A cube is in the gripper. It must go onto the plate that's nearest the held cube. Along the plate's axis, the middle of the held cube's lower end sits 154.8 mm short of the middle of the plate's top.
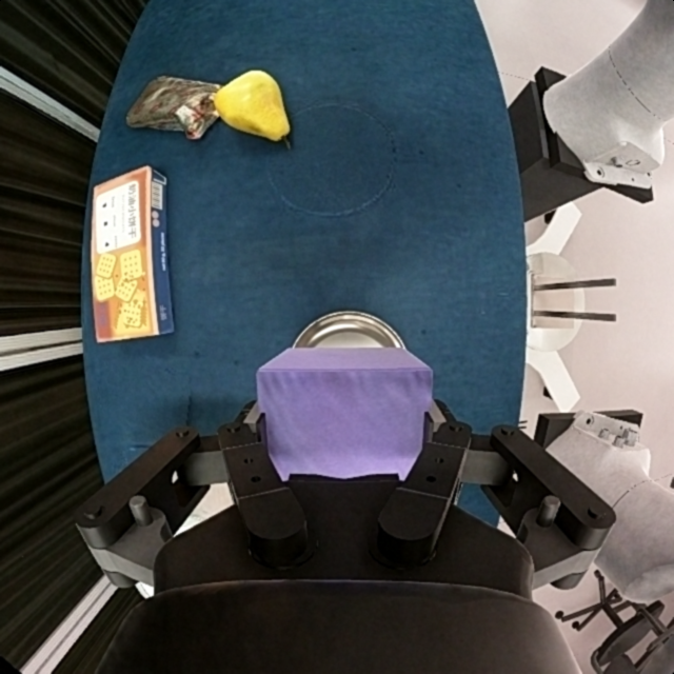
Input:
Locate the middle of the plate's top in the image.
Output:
(348, 376)
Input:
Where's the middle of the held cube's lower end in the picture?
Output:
(346, 406)
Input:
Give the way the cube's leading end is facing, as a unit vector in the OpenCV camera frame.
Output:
[0.02, -0.09, 1.00]
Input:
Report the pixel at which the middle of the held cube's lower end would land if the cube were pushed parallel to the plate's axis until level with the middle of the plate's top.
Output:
(346, 363)
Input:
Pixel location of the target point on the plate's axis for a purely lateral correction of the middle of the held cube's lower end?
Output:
(349, 427)
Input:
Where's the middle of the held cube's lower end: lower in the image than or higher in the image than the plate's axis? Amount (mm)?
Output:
higher, 14.3 mm
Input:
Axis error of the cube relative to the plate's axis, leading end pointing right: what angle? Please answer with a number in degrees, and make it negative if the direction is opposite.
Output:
-0.5
